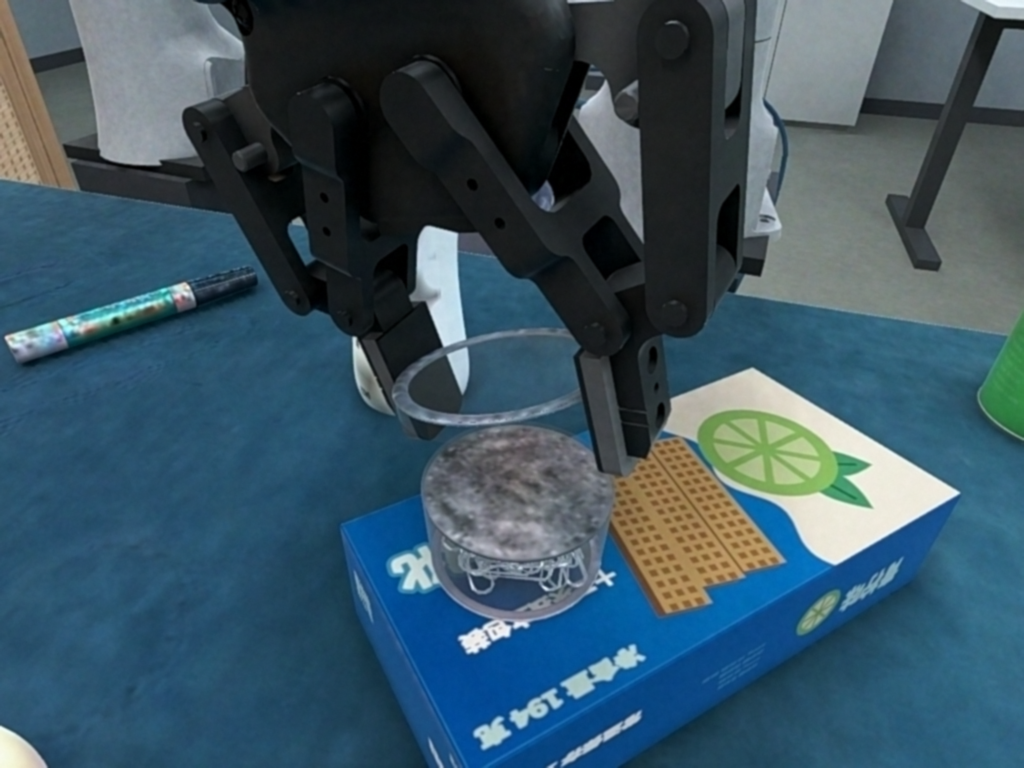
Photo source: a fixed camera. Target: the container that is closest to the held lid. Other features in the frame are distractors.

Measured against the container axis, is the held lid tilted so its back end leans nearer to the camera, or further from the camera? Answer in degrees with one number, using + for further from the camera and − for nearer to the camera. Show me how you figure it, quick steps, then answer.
If it were straight, the held lid would be seen about 53° from end-on
It's seen about 66° from end-on
Its back end leans 66 - 53 = 13° further from the camera, so its leading end points nearer to the camera
Final answer: +13
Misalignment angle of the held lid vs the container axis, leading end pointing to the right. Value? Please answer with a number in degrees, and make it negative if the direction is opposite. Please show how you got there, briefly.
Leading end at [507, 389]
10 mm back along its center line: [501, 355]
If it were straight, that would be at [507, 358]
The difference has a component of 6.5 px to the left
At about 3.78 px/mm, that's 6.5 / 3.78 = 1.7 mm
Its back end leans asin(1.7 / 10) = 10° that way, so its leading end points to the right
Final answer: +10
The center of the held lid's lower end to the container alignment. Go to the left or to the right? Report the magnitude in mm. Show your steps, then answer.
Leading end at [507, 389], container at [518, 485]
Gap along the axis ≈ 35.5 mm
Pushed straight on, it lands at [505, 483]
Its miss has a component of 12.7 px to the left
Scale that way ≈ 3.31 px/mm
Offset = 12.7 / 3.31 = 3.8 mm
Final answer: 3.8 mm right
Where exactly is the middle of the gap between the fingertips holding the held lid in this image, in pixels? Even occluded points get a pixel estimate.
[522, 432]
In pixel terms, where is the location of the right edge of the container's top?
[615, 487]
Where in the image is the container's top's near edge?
[516, 563]
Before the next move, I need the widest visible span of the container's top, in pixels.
195
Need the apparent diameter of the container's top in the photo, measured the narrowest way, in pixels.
139
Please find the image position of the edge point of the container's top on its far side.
[519, 423]
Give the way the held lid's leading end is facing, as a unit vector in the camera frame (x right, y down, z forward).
[0.15, 0.90, 0.40]
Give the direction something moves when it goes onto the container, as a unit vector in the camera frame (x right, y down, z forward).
[-0.02, 0.81, 0.59]
